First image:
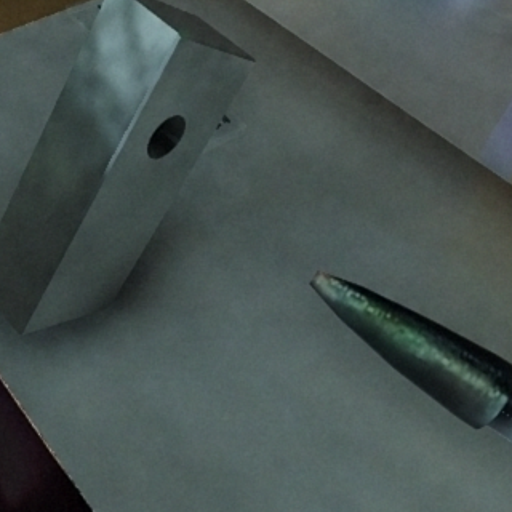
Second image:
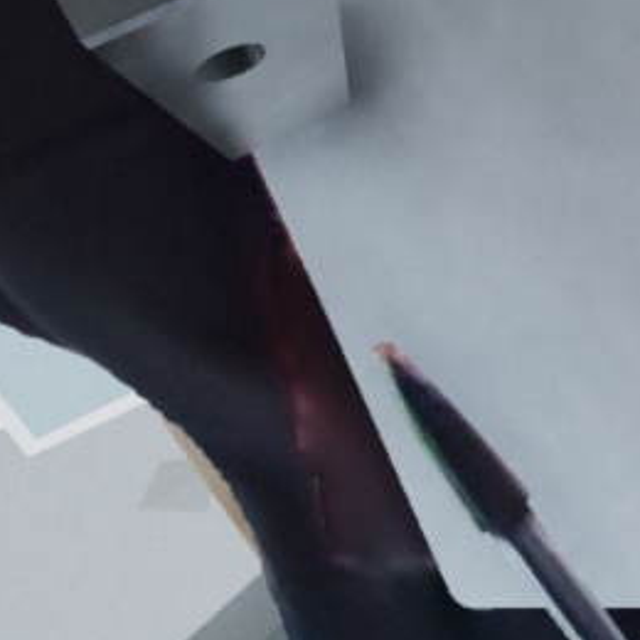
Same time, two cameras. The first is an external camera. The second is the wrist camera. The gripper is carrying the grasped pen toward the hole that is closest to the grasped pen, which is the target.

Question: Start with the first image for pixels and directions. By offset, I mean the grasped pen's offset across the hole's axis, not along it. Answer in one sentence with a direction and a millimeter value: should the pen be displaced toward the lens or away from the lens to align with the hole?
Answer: It should be displaced 1.5 mm toward the lens.

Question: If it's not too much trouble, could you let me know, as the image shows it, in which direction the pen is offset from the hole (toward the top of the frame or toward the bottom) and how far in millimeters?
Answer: Toward the bottom of the frame, 1.2 mm

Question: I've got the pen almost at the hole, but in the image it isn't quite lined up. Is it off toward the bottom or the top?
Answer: bottom

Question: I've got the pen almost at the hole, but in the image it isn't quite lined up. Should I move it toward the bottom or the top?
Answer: top

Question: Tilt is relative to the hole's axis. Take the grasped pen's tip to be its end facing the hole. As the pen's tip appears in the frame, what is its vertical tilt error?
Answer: Tip tilted down

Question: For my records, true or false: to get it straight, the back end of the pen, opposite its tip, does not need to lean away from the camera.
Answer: True

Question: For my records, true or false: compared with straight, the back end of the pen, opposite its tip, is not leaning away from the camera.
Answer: False
